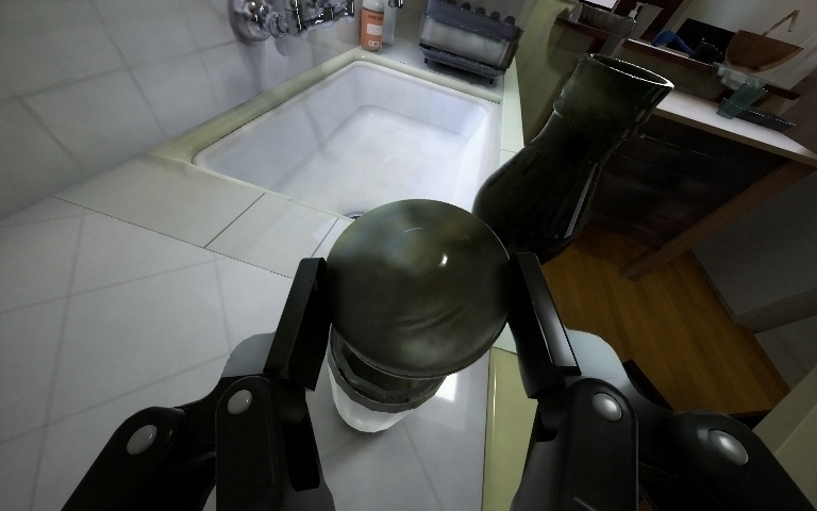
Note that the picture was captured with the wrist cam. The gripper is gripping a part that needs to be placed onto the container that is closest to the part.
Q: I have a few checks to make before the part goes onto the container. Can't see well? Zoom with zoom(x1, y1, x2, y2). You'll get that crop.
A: zoom(210, 170, 530, 490)
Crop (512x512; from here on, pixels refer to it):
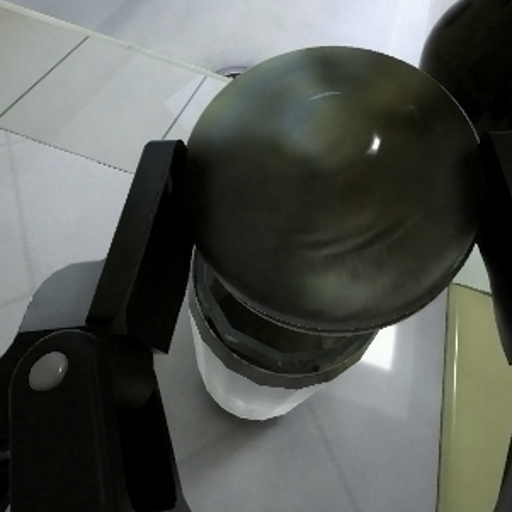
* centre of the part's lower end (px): (332, 181)
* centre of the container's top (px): (299, 249)
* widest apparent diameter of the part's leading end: 282 px
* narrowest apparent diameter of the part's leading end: 259 px
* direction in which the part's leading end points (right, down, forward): [0.05, 0.54, 0.84]
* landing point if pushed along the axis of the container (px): (307, 241)

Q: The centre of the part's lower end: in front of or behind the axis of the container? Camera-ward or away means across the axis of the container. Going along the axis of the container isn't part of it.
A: behind

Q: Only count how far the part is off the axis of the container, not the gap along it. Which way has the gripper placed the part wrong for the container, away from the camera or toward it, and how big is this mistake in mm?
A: Away from the camera, 3.3 mm.

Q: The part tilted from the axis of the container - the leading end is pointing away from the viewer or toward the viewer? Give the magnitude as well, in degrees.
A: 11 degrees away

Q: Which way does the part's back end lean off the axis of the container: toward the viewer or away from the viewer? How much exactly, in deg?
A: 11 degrees toward
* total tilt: 15 degrees
